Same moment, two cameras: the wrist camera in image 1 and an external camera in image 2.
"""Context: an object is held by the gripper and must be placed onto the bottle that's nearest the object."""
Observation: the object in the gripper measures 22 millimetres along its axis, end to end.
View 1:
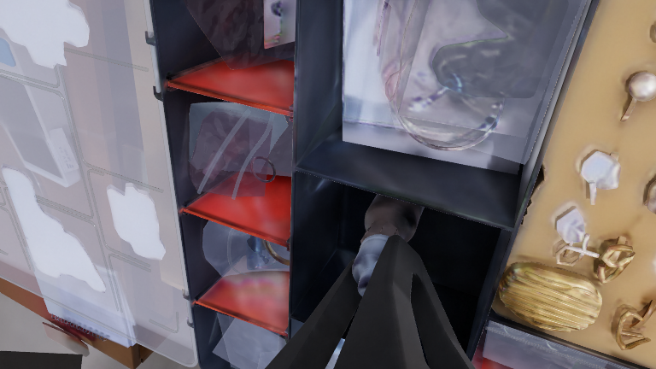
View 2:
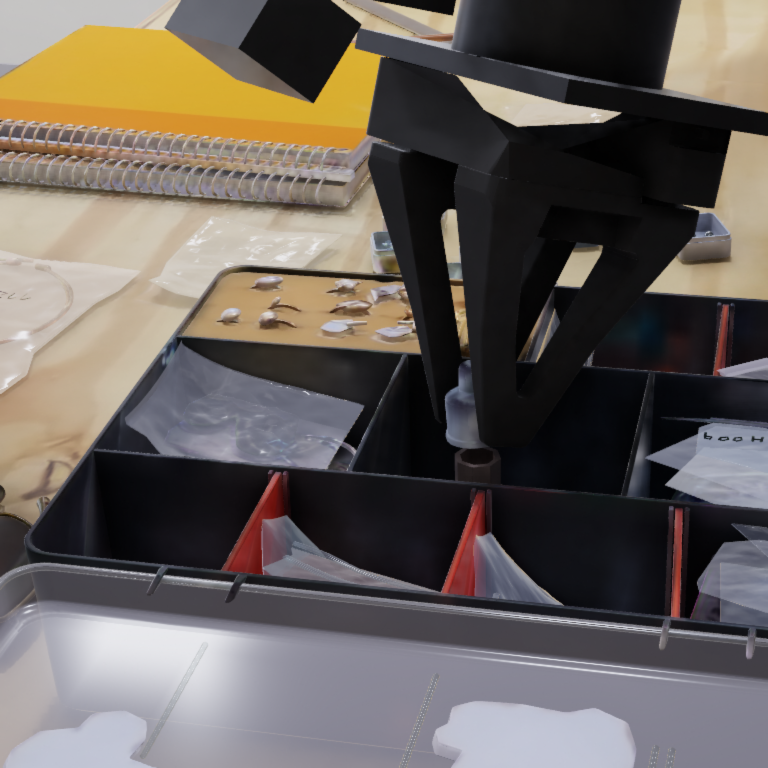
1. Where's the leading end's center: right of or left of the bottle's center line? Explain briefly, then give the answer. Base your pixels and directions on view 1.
Leading end at (383, 254), bottle at (376, 246)
Gap along the axis ≈ 4.2 mm
Pushed straight on, it lands at (387, 247)
Its miss has a component of 9.4 px right
Scale that way ≈ 2.79 px/mm
Offset = 9.4 / 2.79 = 3.4 mm
Answer: right
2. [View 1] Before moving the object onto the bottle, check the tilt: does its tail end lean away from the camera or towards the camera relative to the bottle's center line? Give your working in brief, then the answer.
Leading end at (383, 254)
10 mm back along its center line: (376, 270)
If it were straight, that would be at (374, 271)
The difference has a component of 1.9 px towards the camera
At about 2.17 px/mm, that's 1.9 / 2.17 = 0.9 mm
Its tail end leans asin(0.9 / 10) = 5° that way, so its leading end points away from the camera
Answer: towards
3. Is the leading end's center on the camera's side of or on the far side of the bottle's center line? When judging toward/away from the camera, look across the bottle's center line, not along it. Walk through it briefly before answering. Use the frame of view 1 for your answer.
View 1: leading end at (383, 254), bottle at (376, 246)
View 2: leading end at (476, 436), bottle at (477, 456)
Let g be the gap along the axis, d the offset away from view 1's camera, and s the offset to the right in view 1
s ≈ 3.4 mm
In view 1 it looks 1.2 mm out along the axis: 0.65 g + 0.76 d - 0.01 s = 1.2
In view 2 it looks 5.5 mm out along the axis: 0.87 g - 0.21 d + 0.44 s = 5.5
Solving: g = 4.1 mm, d = -1.9 mm
Answer: camera's side
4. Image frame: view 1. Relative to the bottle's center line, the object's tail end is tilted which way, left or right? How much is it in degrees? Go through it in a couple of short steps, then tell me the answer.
Leading end at (383, 254)
10 mm back along its center line: (376, 270)
If it were straight, that would be at (374, 271)
The difference has a component of 1.1 px right
At about 3.02 px/mm, that's 1.1 / 3.02 = 0.4 mm
Its tail end leans asin(0.4 / 10) = 2° that way, so its leading end points left
Answer: right, 2°
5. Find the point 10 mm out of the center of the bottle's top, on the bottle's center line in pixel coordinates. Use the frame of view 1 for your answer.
(367, 263)
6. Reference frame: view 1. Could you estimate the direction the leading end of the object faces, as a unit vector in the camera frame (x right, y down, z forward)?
[0.35, -0.41, 0.84]
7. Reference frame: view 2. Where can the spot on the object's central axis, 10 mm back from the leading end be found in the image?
(473, 402)
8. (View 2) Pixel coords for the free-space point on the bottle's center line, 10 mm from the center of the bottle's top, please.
(477, 424)
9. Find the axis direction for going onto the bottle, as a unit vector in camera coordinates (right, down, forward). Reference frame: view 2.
[0.03, 0.89, 0.45]
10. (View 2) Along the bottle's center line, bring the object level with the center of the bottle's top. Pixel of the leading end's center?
(476, 449)
